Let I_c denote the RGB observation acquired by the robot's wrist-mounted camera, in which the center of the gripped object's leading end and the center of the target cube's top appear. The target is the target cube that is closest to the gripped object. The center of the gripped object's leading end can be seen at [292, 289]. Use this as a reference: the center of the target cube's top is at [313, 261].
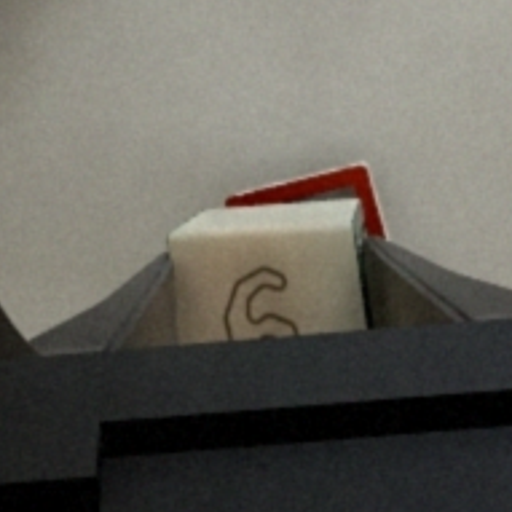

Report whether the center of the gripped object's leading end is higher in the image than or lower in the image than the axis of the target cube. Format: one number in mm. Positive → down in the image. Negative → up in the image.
4
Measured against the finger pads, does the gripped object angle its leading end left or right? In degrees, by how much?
Right, 10 degrees
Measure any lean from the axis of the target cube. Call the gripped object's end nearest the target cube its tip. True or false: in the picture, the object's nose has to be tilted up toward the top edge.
False
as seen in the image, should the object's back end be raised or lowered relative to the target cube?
it should be raised.
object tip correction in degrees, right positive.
-2
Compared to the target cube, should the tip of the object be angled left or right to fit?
Left.
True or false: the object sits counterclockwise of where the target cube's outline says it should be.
False.
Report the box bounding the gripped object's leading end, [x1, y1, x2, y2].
[205, 196, 387, 385]
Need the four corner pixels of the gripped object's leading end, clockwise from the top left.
[205, 208], [361, 196], [387, 378], [220, 385]
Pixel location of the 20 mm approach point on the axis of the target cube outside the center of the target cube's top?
[306, 274]
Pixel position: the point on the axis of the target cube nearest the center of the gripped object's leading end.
[311, 266]
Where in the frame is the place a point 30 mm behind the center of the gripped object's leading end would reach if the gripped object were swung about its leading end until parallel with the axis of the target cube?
[274, 318]
